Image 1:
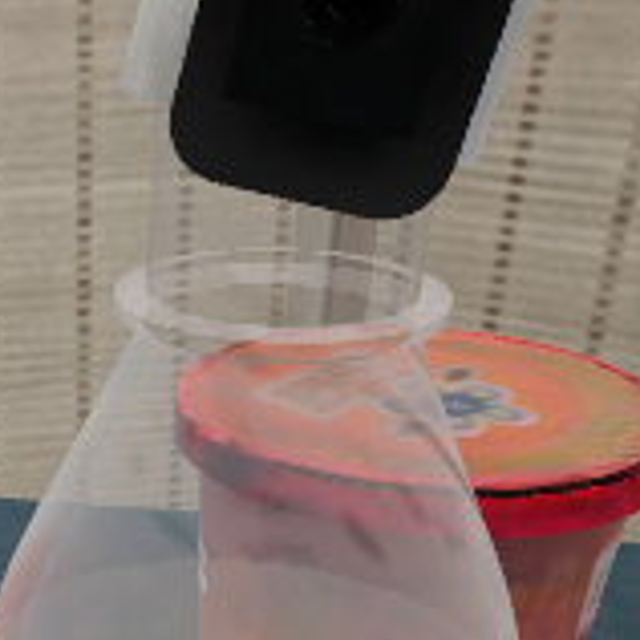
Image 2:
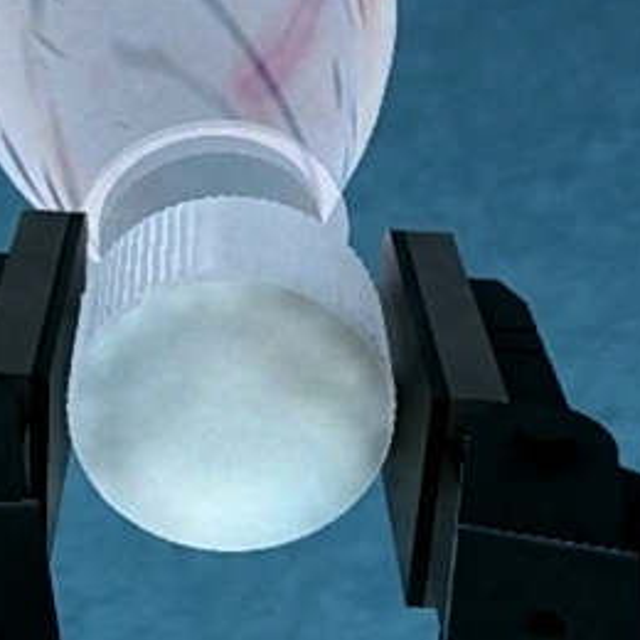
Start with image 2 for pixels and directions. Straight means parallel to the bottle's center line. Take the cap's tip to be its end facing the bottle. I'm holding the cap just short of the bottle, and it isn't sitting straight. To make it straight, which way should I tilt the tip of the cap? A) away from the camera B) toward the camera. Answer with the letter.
B

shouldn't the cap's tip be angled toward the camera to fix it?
yes

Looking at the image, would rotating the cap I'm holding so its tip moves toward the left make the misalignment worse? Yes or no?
No

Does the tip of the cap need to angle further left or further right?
Further left
